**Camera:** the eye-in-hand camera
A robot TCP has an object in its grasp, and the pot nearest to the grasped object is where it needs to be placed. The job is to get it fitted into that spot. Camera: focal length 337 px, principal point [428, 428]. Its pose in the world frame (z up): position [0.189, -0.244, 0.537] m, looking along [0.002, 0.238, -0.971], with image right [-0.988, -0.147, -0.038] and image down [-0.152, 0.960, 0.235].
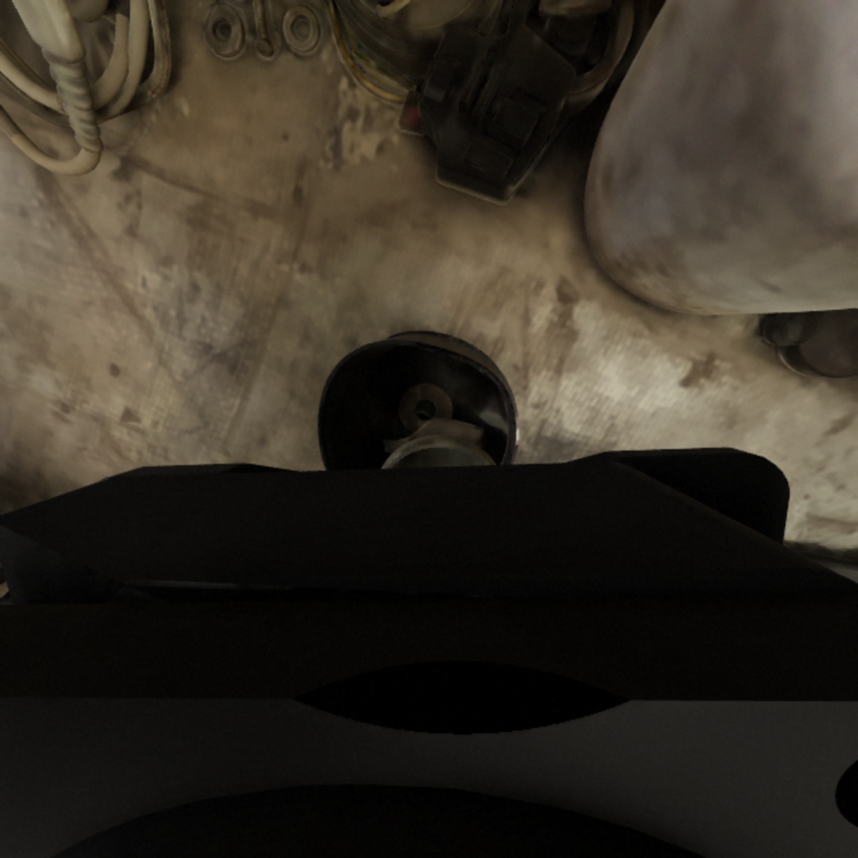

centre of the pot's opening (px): [411, 445]
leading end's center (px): [439, 491]
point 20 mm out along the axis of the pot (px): [405, 464]
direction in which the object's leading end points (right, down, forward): [0.06, -0.39, 0.92]
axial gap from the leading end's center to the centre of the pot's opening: 5 mm
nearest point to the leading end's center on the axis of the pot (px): [410, 449]
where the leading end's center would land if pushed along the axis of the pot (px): [439, 486]
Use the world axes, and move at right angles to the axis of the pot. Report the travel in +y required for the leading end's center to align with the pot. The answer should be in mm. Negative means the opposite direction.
-14
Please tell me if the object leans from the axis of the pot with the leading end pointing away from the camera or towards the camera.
towards
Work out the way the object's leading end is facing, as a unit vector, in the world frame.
[0.01, -0.17, -0.99]
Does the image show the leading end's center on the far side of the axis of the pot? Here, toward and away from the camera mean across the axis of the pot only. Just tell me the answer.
yes
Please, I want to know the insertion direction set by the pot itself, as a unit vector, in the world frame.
[0.00, 0.00, -1.00]
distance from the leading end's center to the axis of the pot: 18 mm
